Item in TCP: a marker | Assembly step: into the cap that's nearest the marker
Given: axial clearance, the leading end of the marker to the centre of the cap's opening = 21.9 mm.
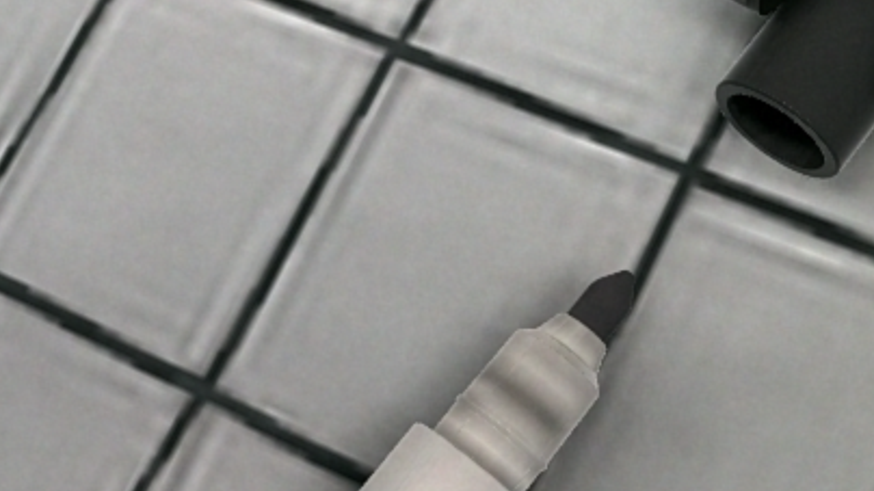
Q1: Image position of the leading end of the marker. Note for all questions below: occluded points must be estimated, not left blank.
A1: (630, 273)
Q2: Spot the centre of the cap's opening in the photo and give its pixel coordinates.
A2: (774, 132)
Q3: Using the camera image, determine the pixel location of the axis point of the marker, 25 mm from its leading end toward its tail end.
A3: (478, 460)
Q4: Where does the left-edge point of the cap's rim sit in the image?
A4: (728, 97)
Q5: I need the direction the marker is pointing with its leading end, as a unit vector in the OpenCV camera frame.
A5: [0.63, -0.76, 0.12]
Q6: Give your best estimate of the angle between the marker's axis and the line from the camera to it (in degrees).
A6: 77 degrees
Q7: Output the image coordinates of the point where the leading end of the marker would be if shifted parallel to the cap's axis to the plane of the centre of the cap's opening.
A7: (756, 112)
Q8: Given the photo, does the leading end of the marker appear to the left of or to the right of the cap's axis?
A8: left
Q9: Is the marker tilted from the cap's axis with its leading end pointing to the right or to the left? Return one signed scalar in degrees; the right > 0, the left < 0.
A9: 1
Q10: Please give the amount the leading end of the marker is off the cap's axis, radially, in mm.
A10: 3 mm
